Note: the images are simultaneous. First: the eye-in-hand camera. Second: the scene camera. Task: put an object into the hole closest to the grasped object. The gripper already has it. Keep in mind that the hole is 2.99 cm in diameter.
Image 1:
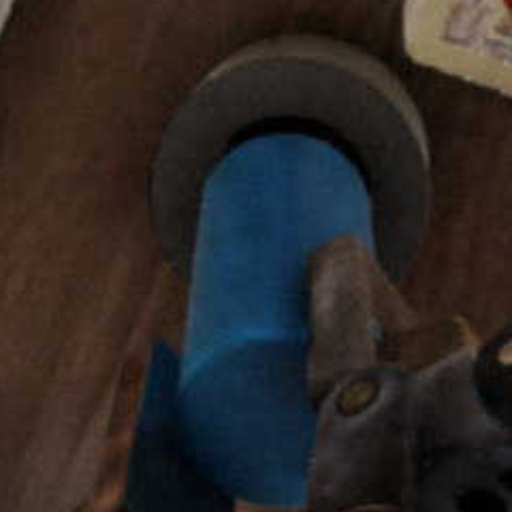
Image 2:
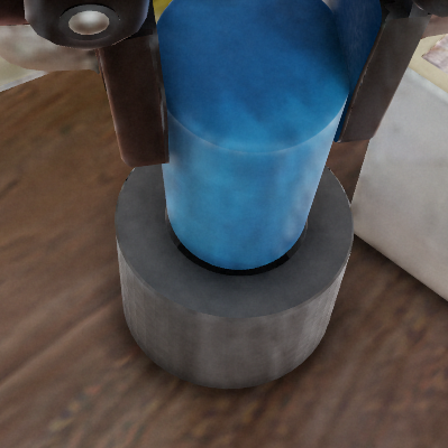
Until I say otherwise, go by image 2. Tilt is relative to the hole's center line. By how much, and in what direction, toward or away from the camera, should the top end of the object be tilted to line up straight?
16° away from the camera
